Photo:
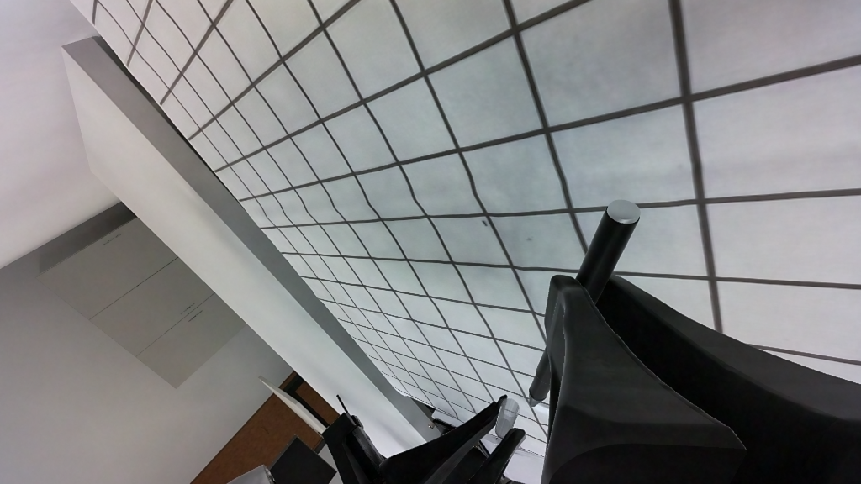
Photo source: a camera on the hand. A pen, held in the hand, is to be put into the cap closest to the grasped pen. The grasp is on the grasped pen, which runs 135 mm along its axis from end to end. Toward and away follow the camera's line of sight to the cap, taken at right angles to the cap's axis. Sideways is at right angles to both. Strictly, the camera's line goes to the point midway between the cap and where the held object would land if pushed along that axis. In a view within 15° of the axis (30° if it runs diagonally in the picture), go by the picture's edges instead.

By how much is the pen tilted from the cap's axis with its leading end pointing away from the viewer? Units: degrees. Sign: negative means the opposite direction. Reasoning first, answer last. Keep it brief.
If it were straight, the pen would be seen about 22° from end-on
It's seen about 22° from end-on
Its rear end leans 22 - 22 = 0°
Answer: 0
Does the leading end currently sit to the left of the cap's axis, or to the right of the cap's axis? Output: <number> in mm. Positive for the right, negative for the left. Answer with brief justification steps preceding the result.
Leading end at (532,403), cap at (510,407)
Gap along the axis ≈ 6.8 mm
Pushed straight in, it lands at (530,408)
Its miss has a component of 19.1 px to the right
Scale that way ≈ 2.04 px/mm
Offset = 19.1 / 2.04 = 9.4 mm
Answer: 9.4
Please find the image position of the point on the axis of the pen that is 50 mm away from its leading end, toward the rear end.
(552,360)
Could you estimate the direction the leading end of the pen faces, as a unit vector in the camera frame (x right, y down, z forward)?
[0.04, 0.68, 0.73]
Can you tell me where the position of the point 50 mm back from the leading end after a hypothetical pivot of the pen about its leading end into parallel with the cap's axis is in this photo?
(551,361)
